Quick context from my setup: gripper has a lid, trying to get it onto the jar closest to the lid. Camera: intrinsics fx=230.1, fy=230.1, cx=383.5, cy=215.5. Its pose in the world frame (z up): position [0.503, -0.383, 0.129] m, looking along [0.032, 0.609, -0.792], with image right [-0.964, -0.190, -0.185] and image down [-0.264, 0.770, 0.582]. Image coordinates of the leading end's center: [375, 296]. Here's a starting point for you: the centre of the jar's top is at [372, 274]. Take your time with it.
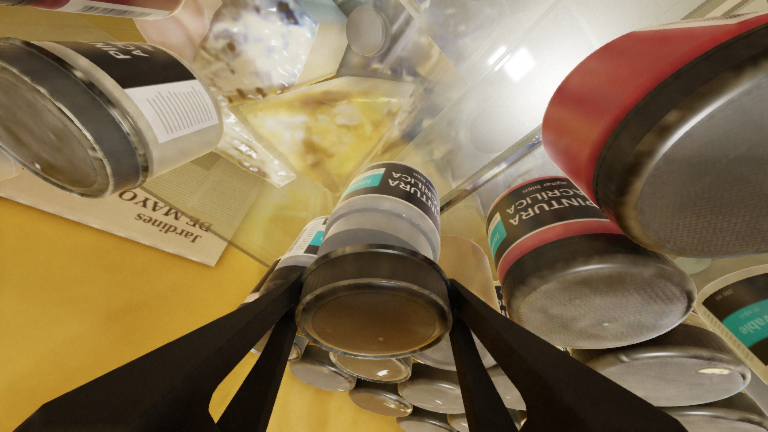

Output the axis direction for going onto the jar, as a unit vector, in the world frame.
[0.00, 0.00, -1.00]
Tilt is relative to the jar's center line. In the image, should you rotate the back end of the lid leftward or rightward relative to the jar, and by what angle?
Leftward, 10°
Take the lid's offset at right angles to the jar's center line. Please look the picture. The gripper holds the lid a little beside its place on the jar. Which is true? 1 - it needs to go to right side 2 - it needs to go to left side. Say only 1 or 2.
2
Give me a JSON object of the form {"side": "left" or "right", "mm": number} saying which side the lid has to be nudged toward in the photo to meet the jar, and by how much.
{"side": "left", "mm": 4.3}
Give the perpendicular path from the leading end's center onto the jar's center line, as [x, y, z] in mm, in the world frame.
[4.3, -0.7, 0.0]
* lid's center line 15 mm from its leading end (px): [374, 327]
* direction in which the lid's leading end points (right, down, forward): [0.01, -0.61, 0.79]
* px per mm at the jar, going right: 1.9
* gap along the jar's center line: 11.7 mm
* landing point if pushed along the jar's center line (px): [380, 277]
